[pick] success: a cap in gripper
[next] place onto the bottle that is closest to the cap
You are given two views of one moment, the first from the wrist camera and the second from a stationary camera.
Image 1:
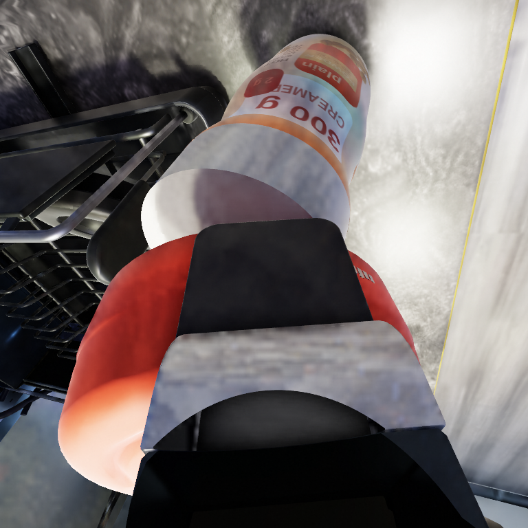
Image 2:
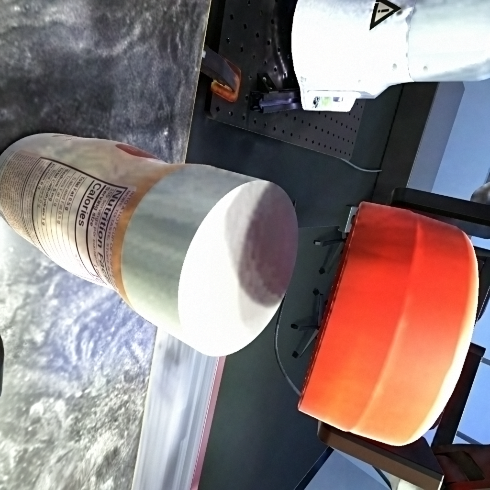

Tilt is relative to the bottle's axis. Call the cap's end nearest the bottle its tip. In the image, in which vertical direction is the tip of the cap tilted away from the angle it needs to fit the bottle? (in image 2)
Down
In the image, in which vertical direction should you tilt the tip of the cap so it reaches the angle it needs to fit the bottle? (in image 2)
Up
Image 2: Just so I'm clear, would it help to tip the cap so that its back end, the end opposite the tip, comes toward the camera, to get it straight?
Yes
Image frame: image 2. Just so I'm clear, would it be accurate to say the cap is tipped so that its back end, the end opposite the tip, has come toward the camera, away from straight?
No
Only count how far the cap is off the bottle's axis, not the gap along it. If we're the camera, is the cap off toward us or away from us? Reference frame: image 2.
away from us
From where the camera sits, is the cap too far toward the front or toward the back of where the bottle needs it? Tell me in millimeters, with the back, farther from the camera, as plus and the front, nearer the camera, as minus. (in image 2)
+14.2 mm
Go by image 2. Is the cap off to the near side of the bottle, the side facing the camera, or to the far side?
far
